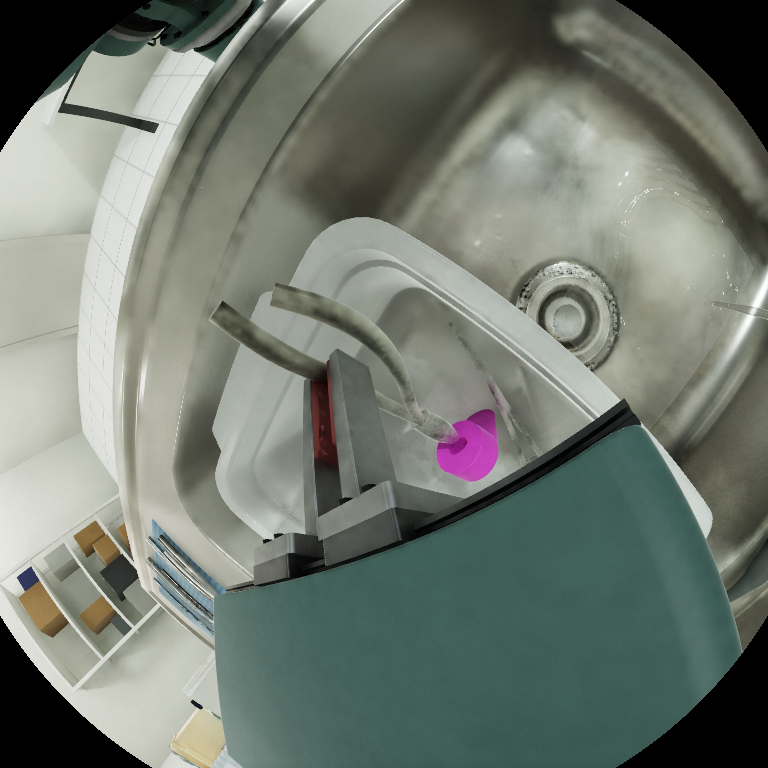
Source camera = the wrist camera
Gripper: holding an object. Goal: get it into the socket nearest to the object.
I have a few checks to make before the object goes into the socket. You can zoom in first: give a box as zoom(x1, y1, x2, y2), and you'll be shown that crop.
zoom(380, 350, 490, 460)
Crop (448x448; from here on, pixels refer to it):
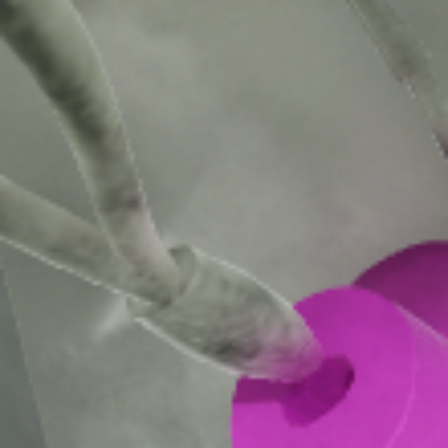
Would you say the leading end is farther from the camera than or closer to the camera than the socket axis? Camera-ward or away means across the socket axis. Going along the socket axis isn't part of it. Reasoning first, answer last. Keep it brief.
Leading end at x=305, y=363, socket at x=317, y=391
Gap along the axis ≈ 9.8 mm
Pushed straight in, it lands at x=343, y=385
Its miss has a component of 19.2 px closer to the camera
Scale that way ≈ 4.75 px/mm
Offset = 19.2 / 4.75 = 4.0 mm
Answer: closer
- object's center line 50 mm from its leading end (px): x=80, y=236
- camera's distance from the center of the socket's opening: 19.7 cm
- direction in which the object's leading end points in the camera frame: [0.69, 0.42, 0.58]
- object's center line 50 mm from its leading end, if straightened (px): x=59, y=217
